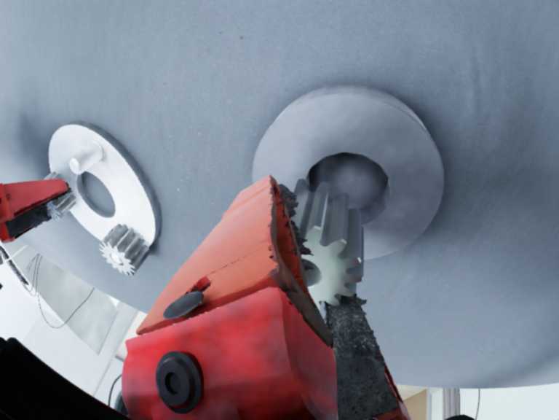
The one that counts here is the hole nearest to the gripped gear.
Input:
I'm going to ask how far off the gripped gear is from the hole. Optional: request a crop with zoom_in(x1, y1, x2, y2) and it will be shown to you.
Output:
zoom_in(170, 90, 430, 350)
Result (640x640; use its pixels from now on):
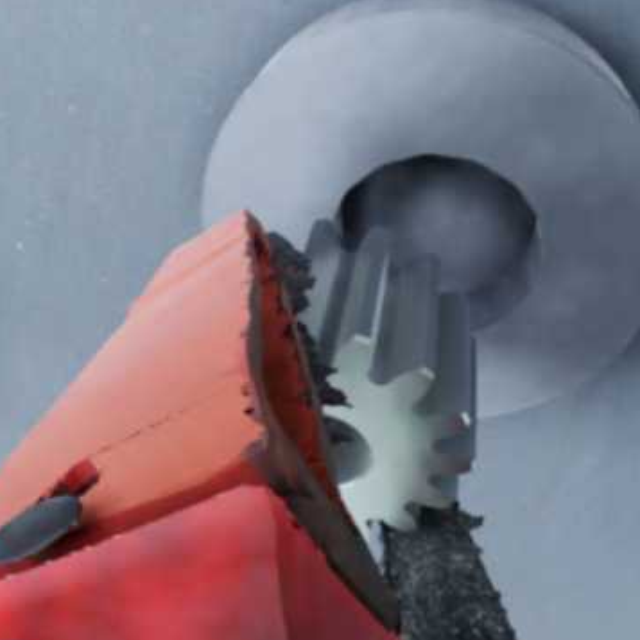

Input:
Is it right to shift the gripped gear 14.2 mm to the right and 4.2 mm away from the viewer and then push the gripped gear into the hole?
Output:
Yes. It's already straight, so go ahead.

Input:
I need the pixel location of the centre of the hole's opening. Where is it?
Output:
x=435, y=253

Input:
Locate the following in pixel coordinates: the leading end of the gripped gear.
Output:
x=342, y=334

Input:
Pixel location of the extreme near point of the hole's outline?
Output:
x=452, y=155

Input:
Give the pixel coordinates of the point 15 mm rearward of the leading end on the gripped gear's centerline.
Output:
x=326, y=399

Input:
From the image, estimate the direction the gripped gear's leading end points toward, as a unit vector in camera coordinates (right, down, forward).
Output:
[0.23, -0.58, 0.78]

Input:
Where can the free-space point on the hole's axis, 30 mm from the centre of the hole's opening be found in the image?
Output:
x=426, y=352

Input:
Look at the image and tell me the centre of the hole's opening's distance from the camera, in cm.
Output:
13.8 cm

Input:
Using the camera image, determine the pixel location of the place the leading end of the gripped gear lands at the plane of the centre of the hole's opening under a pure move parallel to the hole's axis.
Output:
x=368, y=224
